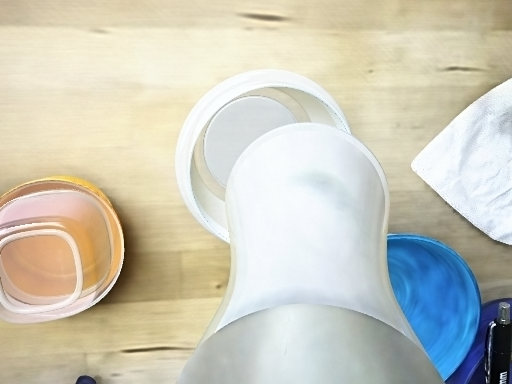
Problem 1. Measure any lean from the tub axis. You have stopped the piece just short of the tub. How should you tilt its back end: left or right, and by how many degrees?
Right, 14°

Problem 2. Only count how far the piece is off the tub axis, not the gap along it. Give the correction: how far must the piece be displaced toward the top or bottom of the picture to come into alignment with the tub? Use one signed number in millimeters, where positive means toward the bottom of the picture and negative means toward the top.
+3.9 mm

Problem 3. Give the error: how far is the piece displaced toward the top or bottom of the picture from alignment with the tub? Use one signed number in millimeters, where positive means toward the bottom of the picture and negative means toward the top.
-3.9 mm
